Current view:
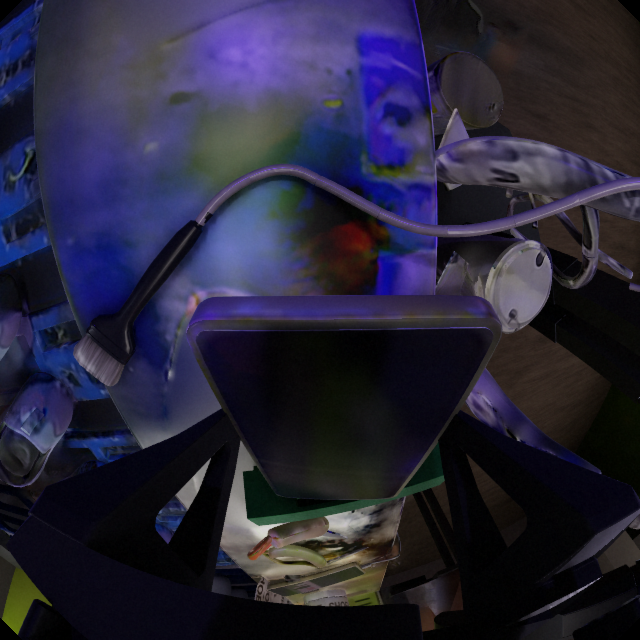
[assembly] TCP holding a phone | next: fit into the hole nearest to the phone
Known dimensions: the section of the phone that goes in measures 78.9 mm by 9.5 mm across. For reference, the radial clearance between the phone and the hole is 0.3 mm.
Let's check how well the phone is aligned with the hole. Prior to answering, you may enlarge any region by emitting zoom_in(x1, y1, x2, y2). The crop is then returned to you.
zoom_in(150, 250, 480, 580)
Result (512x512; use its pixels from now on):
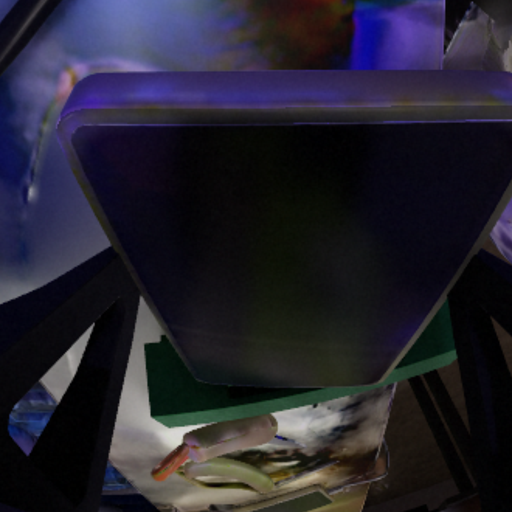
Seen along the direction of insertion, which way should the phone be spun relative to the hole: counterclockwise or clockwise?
It should be spun counterclockwise.
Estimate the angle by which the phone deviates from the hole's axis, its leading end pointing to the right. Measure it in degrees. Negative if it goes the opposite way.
-1
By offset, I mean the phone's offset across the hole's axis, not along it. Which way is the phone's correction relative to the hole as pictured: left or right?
Right
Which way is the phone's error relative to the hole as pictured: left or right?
Left
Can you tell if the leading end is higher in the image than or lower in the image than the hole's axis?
lower
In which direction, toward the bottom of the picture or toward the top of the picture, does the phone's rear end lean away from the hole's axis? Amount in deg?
up, 1°
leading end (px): [289, 378]
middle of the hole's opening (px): [316, 371]
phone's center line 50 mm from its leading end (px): [291, 343]
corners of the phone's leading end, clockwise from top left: [208, 364], [369, 366], [370, 386], [206, 384]
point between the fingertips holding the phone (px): [296, 265]
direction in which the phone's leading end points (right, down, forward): [0.03, 0.73, 0.68]
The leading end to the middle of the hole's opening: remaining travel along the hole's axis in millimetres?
Can't tell exactly from nearly end-on: about 0 to 5 mm. A side view would settle it.
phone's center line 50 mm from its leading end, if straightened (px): [289, 344]
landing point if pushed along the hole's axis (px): [289, 378]
